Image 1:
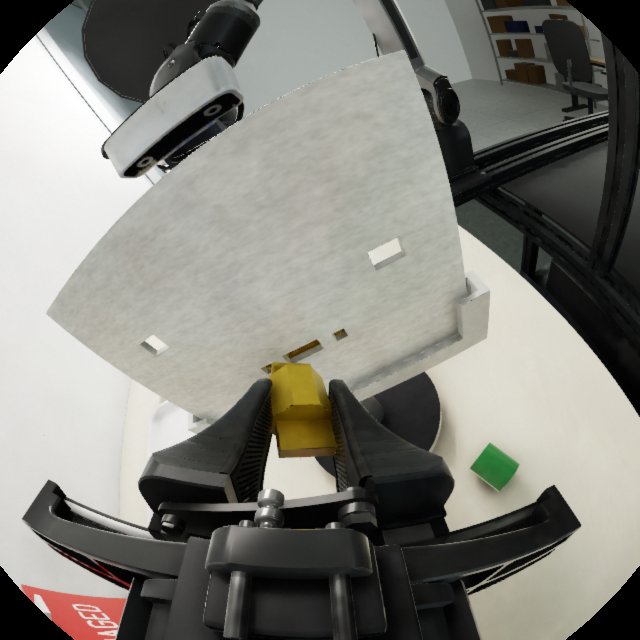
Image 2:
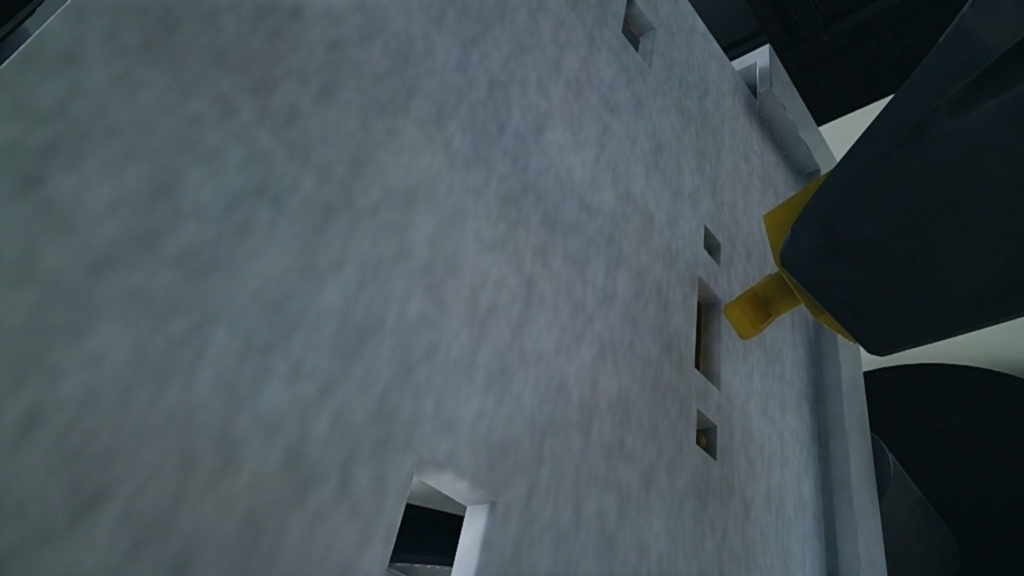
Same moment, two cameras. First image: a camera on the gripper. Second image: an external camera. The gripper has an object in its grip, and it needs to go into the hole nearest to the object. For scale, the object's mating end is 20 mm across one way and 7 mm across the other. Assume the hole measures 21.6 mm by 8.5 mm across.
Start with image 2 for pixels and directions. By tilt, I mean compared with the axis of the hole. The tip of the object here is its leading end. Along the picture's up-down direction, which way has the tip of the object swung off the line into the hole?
Downward
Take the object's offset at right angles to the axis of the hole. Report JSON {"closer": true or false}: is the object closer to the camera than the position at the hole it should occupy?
{"closer": true}
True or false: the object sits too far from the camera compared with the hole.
False
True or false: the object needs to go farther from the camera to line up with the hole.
True
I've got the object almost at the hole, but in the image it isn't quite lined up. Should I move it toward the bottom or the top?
bottom
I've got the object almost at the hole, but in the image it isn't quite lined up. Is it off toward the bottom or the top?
top
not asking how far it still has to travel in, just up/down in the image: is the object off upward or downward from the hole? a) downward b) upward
b
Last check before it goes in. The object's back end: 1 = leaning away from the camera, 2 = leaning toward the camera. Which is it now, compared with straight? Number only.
2
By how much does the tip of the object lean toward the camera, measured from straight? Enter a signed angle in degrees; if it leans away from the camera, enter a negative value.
-5°
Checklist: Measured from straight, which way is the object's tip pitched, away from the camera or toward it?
The tip is pitched 5° away from the camera.
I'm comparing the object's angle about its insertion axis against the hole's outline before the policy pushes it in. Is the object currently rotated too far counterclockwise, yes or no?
No.
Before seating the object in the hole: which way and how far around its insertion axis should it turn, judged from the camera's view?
counterclockwise 41°
